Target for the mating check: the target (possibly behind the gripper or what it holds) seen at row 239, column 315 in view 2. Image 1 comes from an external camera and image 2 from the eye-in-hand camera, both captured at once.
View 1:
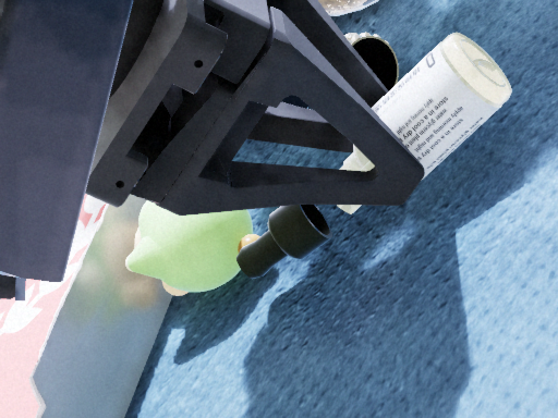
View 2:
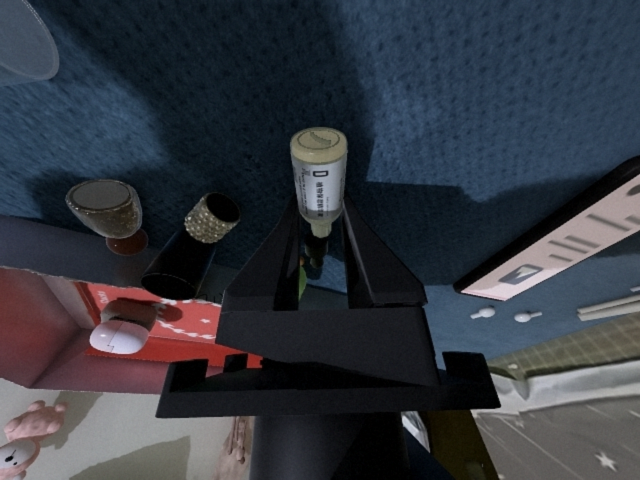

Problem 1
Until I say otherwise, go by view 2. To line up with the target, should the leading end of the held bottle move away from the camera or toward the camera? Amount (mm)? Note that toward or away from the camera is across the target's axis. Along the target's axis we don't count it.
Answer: away, 2 mm

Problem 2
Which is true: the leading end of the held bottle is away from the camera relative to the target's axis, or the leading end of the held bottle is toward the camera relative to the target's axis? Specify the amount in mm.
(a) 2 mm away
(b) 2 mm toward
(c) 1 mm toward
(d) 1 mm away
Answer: b

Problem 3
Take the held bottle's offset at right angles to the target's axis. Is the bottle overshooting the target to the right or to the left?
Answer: right

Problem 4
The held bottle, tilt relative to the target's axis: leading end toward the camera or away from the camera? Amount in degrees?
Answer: away, 7°

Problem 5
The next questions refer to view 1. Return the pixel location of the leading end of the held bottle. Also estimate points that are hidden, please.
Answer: (339,198)

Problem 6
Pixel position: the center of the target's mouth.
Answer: (314,215)

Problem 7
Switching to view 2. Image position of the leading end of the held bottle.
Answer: (321,230)

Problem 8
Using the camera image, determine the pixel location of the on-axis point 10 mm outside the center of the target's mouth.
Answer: (315,230)

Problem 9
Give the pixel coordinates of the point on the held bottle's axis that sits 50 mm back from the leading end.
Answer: (319,166)

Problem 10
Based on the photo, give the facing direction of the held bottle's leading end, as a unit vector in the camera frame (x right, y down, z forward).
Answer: [0.03, 0.63, 0.78]

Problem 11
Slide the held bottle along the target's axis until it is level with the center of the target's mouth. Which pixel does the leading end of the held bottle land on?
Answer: (321,241)

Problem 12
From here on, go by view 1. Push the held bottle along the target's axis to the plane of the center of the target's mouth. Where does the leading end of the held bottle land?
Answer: (311,218)
